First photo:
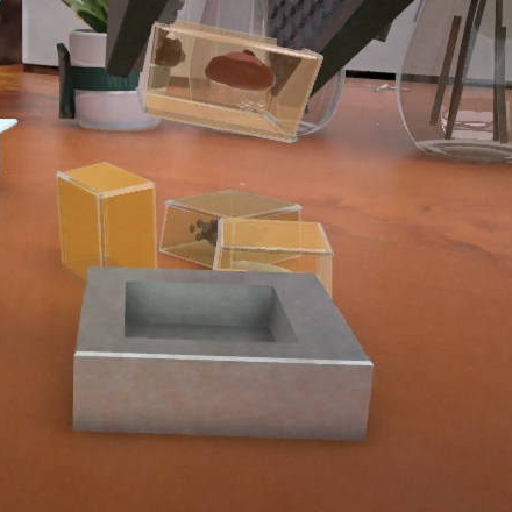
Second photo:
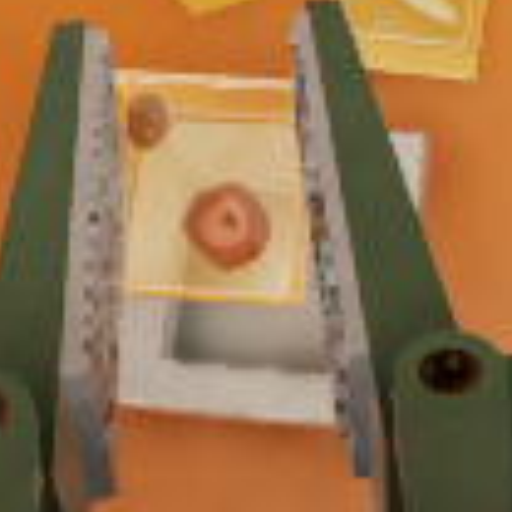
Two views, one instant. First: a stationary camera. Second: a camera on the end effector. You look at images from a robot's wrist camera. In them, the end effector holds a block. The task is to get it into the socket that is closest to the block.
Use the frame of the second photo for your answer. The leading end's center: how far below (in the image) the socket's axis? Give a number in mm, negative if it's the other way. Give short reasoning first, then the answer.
Leading end at (211, 204), socket at (258, 273)
Gap along the axis ≈ 37.5 mm
Pushed straight in, it lands at (255, 253)
Its miss has a component of 20.6 px up in the image
Scale that way ≈ 5.52 px/mm
Offset = 20.6 / 5.52 = 3.7 mm
Final answer: -3.7
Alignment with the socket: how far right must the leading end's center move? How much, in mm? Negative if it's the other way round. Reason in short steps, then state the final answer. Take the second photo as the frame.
Leading end at (211, 204), socket at (258, 273)
Gap along the axis ≈ 37.5 mm
Pushed straight in, it lands at (255, 253)
Its miss has a component of 2.9 px left
Scale that way ≈ 5.6 px/mm
Offset = 2.9 / 5.6 = 0.5 mm
Final answer: 0.5
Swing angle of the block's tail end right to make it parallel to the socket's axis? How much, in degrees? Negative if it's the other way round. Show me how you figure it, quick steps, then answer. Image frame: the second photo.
Leading end at (211, 204)
10 mm back along its center line: (208, 190)
If it were straight, that would be at (197, 188)
The difference has a component of 10.8 px right
At about 6.8 px/mm, that's 10.8 / 6.8 = 1.6 mm
Its tail end leans asin(1.6 / 10) = 9° that way, so its leading end points left
Final answer: -9
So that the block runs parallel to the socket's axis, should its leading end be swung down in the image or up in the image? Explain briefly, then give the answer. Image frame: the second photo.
Leading end at (211, 204)
10 mm back along its center line: (208, 190)
If it were straight, that would be at (197, 188)
The difference has a component of 2.3 px down in the image
At about 6.69 px/mm, that's 2.3 / 6.69 = 0.3 mm
Its tail end leans asin(0.3 / 10) = 2° that way, so its leading end points up in the image
Final answer: down
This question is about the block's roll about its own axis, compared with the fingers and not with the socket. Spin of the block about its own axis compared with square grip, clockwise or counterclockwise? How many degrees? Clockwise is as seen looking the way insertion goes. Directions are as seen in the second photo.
clockwise, 9°
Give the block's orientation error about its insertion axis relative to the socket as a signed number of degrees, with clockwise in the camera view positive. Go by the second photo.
-2°
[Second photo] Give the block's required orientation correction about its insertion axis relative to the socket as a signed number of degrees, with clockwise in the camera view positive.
2°
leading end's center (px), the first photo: (209, 117)
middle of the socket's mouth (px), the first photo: (204, 309)
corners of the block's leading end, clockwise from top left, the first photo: (134, 92), (267, 118), (297, 145), (140, 115)
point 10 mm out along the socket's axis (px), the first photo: (207, 260)
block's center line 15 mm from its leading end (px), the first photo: (227, 37)
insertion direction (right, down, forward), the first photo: [-0.03, 0.95, 0.30]
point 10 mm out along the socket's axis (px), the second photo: (247, 263)
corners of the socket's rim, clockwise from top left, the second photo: (182, 175), (356, 185), (338, 376), (158, 360)
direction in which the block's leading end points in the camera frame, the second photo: [0.04, 0.40, 0.92]
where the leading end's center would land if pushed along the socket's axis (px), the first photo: (198, 303)
